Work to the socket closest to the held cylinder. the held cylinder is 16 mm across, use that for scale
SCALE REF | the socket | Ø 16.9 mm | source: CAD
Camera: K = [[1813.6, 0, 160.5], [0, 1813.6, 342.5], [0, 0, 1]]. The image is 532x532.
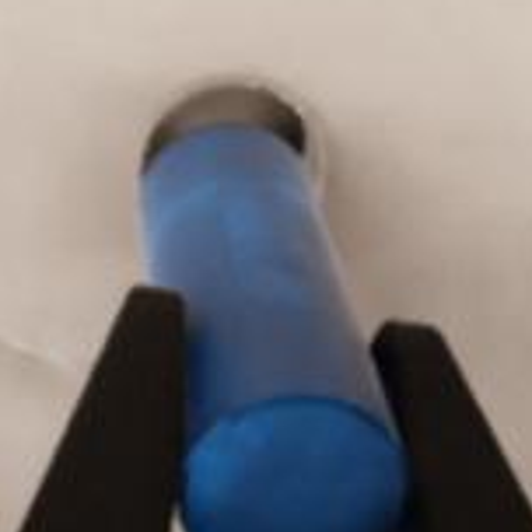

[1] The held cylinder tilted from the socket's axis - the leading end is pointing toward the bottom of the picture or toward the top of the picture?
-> up

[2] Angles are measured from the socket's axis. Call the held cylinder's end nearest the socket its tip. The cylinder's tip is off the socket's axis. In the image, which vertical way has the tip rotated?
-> Up

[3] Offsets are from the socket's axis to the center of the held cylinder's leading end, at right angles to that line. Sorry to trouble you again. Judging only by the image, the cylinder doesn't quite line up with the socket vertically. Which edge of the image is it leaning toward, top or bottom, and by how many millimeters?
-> Bottom, 1 mm

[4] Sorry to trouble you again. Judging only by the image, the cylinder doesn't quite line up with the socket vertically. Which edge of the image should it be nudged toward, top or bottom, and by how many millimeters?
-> Top, 1 mm

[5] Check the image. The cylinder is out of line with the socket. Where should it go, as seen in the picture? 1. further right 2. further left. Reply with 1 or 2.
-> 1

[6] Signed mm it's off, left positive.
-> 1 mm
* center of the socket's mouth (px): (233,175)
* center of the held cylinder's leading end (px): (225,201)
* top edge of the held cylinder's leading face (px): (227,119)
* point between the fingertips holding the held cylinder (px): (255,337)
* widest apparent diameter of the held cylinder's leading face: 175 px
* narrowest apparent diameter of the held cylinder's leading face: 158 px
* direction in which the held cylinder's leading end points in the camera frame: [-0.07, -0.48, 0.88]

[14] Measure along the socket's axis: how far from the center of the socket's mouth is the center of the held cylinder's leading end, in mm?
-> Hard to tell when looking along the axis: about 0 to 15 mm. A side view would help.
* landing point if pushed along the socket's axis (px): (218,182)
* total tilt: 10°
